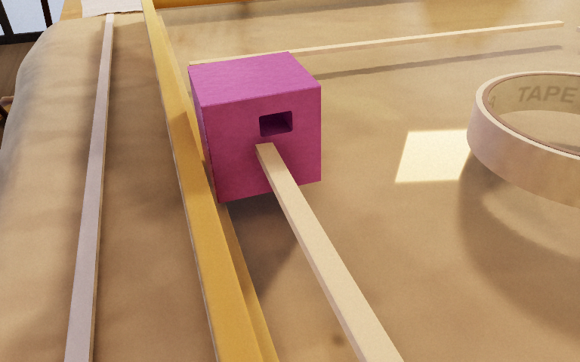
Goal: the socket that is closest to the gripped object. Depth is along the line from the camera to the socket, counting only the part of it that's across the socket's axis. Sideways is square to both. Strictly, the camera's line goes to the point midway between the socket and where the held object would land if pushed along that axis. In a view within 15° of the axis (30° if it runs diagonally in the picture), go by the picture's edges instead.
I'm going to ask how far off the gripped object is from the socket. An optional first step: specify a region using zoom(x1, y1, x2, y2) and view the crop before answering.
zoom(180, 70, 320, 210)
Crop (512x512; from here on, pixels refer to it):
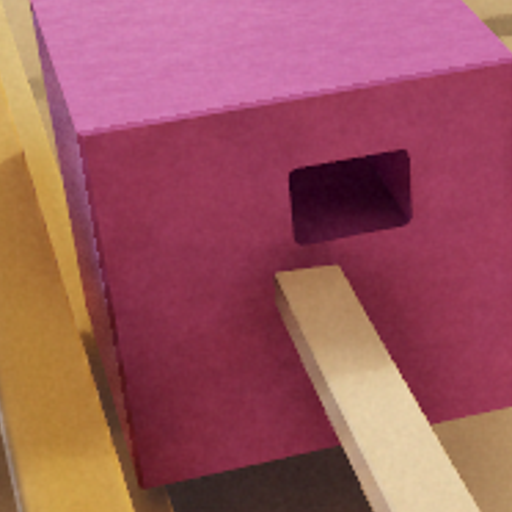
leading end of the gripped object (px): [306, 284]
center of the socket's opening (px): [351, 197]
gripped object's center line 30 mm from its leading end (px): [420, 470]
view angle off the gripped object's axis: 30.9 degrees
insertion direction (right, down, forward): [-0.30, -0.54, 0.78]
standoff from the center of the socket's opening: 1.9 mm
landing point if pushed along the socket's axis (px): [301, 274]
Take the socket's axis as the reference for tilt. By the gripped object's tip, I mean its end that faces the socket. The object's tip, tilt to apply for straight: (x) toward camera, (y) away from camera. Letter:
x
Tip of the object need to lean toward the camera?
Yes
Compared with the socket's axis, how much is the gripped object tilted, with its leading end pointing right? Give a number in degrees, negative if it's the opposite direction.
-2.0
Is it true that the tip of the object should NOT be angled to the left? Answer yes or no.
yes
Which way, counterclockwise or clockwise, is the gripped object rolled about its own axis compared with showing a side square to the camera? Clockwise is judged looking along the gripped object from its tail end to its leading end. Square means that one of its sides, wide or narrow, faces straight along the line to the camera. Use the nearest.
clockwise
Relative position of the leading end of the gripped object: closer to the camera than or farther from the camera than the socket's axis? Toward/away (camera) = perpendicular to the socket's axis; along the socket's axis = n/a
farther
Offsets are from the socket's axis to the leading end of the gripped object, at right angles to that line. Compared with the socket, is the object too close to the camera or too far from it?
Too far
